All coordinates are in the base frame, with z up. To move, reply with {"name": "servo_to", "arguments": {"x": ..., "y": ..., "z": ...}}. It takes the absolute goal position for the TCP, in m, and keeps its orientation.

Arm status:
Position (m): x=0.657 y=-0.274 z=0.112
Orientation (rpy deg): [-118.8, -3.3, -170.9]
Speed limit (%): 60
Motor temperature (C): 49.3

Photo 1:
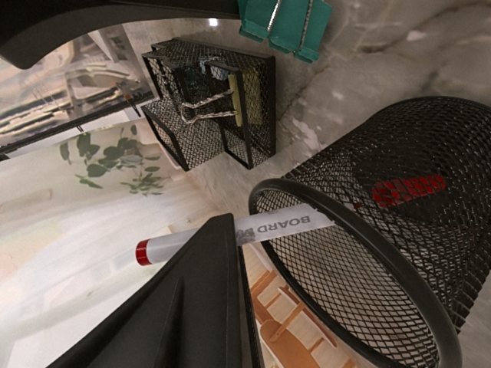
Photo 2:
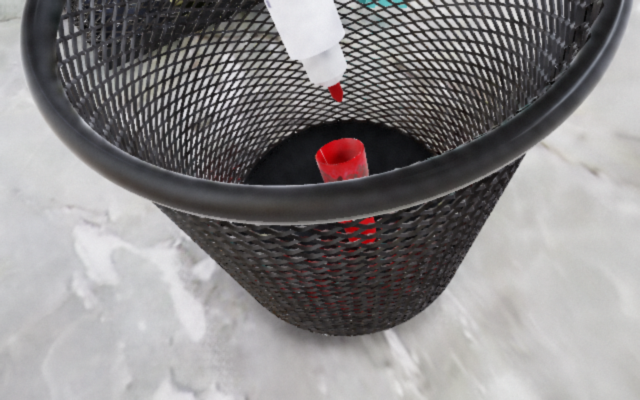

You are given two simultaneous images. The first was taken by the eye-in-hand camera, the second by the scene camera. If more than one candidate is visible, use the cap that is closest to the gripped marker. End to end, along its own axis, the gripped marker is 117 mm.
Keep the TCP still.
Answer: {"name": "servo_to", "arguments": {"x": 0.657, "y": -0.274, "z": 0.112}}
